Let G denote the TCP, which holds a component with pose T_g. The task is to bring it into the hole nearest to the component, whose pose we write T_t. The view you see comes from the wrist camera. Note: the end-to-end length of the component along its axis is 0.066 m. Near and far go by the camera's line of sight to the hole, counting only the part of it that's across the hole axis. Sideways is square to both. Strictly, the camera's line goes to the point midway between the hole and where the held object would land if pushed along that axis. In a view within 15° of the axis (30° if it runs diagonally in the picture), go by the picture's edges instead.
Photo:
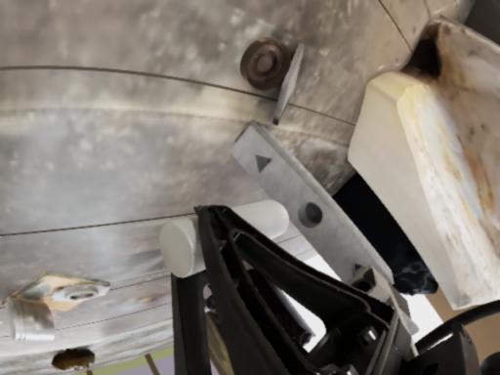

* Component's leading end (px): x=272, y=217
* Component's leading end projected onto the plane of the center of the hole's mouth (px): x=306, y=206

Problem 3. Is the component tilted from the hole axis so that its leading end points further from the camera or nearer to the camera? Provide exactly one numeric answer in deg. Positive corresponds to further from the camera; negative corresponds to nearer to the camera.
-6

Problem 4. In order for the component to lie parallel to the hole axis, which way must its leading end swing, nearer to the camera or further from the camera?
Further
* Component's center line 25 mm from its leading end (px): x=246, y=226
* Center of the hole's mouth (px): x=309, y=214
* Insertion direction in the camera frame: [0.47, -0.01, 0.88]
